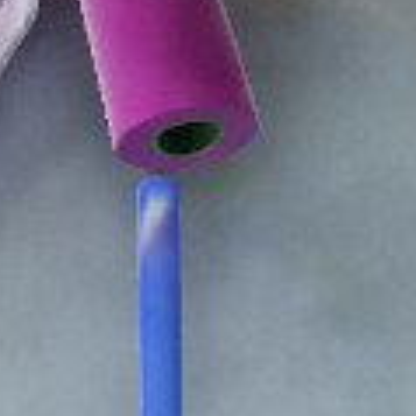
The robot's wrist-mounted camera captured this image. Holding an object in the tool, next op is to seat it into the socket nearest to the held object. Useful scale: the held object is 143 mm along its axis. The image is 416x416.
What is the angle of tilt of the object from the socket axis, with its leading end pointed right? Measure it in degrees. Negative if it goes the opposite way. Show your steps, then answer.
Leading end at (159,176)
20 mm back along its center line: (160,317)
If it were straight, that would be at (190,312)
The difference has a component of 30.9 px left
At about 7.56 px/mm, that's 30.9 / 7.56 = 4.1 mm
Its back end leans asin(4.1 / 20) = 12° that way, so its leading end points right
So: 12

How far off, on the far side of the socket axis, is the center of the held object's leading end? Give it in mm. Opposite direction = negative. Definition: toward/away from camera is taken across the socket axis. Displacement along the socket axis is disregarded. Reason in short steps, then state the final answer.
Leading end at (159,176), socket at (188,139)
Gap along the axis ≈ 6.7 mm
Pushed straight in, it lands at (149,135)
Its miss has a component of 12.1 px closer to the camera
Scale that way ≈ 2.95 px/mm
Offset = 12.1 / 2.95 = 4.1 mm
So: -4.1

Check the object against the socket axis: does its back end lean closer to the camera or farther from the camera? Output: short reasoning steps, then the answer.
If it were straight, the object would be seen about 67° from end-on
It's seen about 75° from end-on
Its back end leans 75 - 67 = 8° farther from the camera, so its leading end points closer to the camera
So: farther
